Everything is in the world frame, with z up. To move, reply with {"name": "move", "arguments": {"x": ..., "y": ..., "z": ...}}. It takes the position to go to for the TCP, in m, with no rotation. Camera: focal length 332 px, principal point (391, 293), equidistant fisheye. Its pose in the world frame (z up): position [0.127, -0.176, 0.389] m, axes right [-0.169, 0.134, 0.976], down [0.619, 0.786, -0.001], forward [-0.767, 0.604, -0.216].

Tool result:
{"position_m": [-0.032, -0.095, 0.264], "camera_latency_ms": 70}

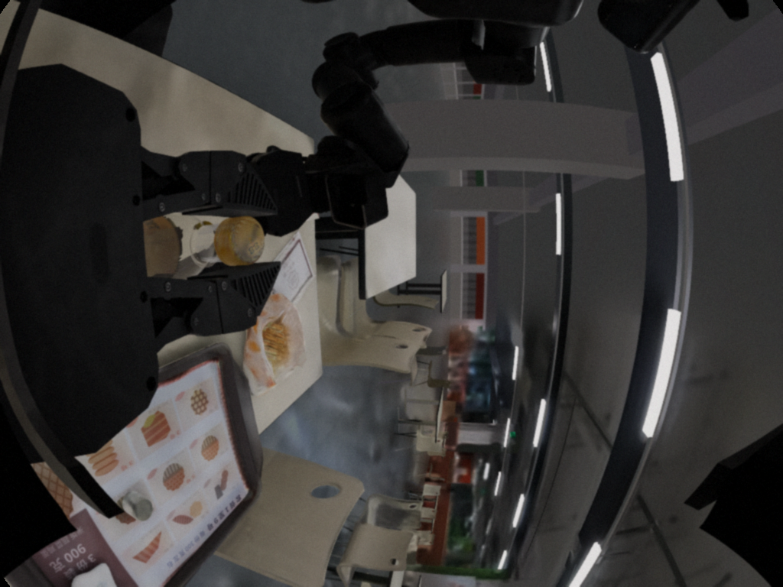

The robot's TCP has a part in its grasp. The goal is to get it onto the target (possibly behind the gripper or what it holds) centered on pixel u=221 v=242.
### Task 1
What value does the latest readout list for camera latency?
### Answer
70 ms
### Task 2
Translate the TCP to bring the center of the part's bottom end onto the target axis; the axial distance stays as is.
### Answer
{"name": "move", "arguments": {"x": -0.032, "y": -0.095, "z": 0.264}}
